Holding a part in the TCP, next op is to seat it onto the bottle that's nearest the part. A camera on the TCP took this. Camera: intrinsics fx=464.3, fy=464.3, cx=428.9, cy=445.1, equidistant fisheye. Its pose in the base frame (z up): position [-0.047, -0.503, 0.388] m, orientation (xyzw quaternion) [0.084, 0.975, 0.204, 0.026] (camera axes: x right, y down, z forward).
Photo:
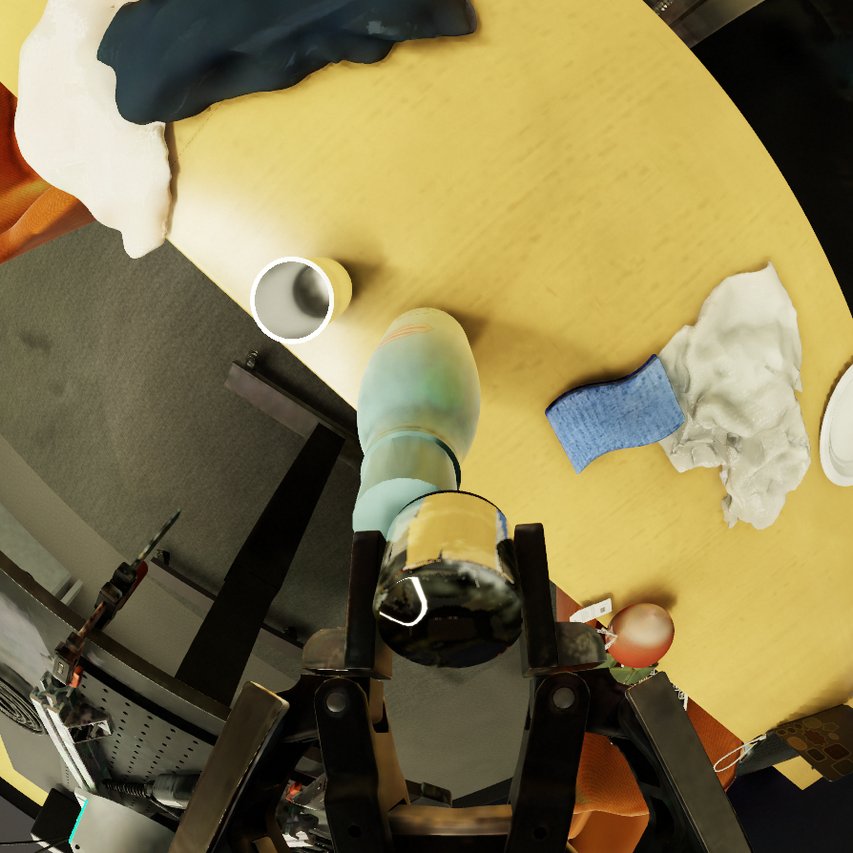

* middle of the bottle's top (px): (406, 525)
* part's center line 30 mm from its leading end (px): (450, 614)
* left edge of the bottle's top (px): (352, 523)
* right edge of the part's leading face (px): (511, 543)
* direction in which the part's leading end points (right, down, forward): [0.04, -0.42, 0.91]
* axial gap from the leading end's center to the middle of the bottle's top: 2.5 mm
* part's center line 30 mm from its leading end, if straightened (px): (453, 613)
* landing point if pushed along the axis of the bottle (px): (450, 537)

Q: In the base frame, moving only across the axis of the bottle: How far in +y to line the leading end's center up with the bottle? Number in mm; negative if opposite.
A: -6.2

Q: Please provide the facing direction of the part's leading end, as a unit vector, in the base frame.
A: [-0.02, -0.02, -1.00]

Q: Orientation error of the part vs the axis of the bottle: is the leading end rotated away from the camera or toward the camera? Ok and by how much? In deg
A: toward, 1.3 degrees

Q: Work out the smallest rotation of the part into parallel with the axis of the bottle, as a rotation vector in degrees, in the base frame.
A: [1, -1, 0]

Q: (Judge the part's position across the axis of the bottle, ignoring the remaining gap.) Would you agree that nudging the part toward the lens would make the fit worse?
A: No

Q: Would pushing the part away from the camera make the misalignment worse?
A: Yes
